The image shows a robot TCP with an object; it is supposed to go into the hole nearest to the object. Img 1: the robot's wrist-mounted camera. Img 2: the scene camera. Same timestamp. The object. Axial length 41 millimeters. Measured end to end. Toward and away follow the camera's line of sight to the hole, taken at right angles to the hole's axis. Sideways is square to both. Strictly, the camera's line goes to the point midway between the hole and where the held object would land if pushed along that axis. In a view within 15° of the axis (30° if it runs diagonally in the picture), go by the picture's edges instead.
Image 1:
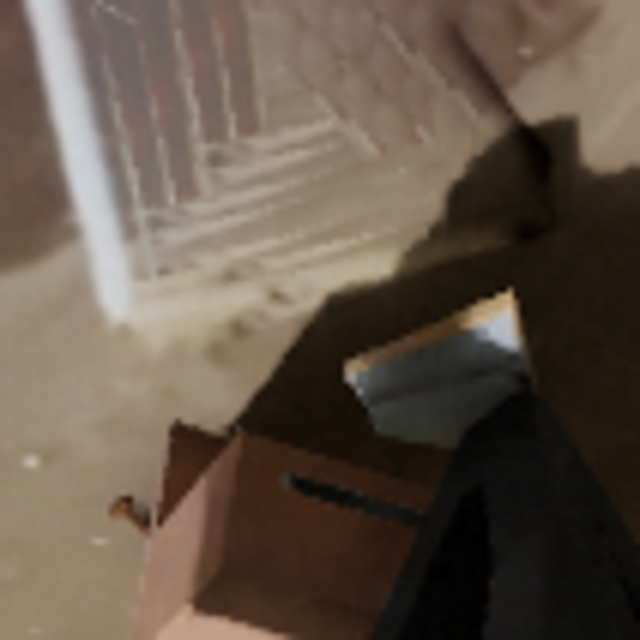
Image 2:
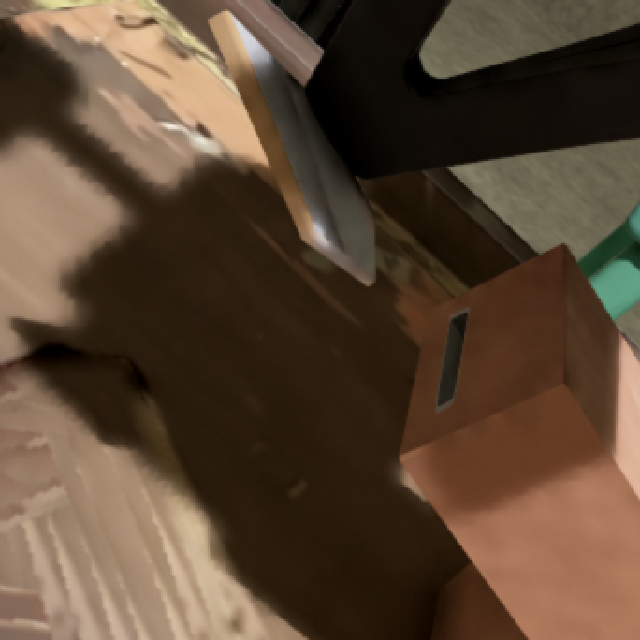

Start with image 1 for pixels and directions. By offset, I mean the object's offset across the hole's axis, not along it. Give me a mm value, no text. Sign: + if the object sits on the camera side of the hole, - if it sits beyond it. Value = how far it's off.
1.2

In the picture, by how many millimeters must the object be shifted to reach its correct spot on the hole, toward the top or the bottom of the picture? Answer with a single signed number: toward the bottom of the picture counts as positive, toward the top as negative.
+3.7 mm

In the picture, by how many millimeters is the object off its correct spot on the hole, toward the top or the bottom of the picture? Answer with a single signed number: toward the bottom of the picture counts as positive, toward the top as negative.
-3.7 mm

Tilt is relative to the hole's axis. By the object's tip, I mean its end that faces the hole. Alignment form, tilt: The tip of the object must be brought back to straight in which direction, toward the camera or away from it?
The tip must be brought back 11° toward the camera.

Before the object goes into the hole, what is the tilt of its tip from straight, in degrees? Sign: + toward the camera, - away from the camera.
-11°

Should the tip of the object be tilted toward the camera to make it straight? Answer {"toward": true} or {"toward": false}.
{"toward": true}
